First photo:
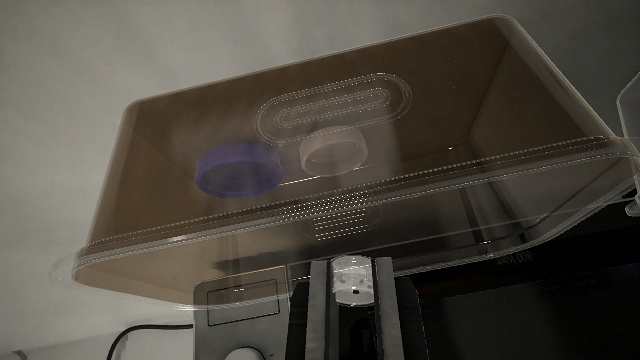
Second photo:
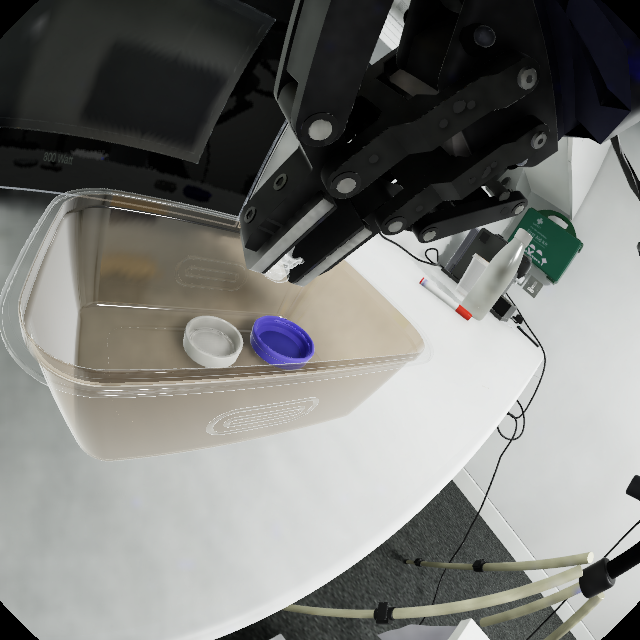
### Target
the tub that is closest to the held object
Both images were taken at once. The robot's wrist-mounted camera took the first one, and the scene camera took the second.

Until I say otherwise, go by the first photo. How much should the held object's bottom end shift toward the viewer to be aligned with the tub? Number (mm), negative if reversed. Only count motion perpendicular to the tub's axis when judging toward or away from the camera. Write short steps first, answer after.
The first photo: leading end at (354, 264), tub at (352, 259)
The second photo: leading end at (266, 265), tub at (260, 266)
Let g be the gap along the axis, d the offset away from the first photo's camera, and s the offset to the right in the first photo
s ≈ 0.4 mm
In the first photo it looks 2.0 mm out along the axis: 0.98 g + 0.22 d = 2.0
In the second photo it looks 2.1 mm across the axis (right is positive): -0.53 d - 0.85 s = 2.1
Solving: g = 3.1 mm, d = -4.6 mm
Final answer: -4.6
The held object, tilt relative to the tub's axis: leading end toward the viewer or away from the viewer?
Away
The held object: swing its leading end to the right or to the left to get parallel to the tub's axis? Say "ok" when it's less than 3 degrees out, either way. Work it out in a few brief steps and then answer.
Leading end at (354, 264)
10 mm back along its center line: (353, 292)
If it were straight, that would be at (360, 293)
The difference has a component of 6.0 px to the left
At about 2.95 px/mm, that's 6.0 / 2.95 = 2.0 mm
Its back end leans asin(2.0 / 10) = 12° that way, so its leading end points to the right
Final answer: Left
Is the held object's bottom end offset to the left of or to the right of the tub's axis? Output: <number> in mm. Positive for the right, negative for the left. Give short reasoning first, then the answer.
Leading end at (354, 264), tub at (352, 259)
Gap along the axis ≈ 3.1 mm
Pushed straight in, it lands at (352, 256)
Its miss has a component of 1.1 px to the right
Scale that way ≈ 2.76 px/mm
Offset = 1.1 / 2.76 = 0.4 mm
Final answer: 0.4
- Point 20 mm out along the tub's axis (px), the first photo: (363, 316)
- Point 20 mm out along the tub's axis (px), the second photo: (281, 222)
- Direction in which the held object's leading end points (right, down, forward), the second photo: [-0.70, 0.58, 0.41]
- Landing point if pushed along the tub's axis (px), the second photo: (263, 272)
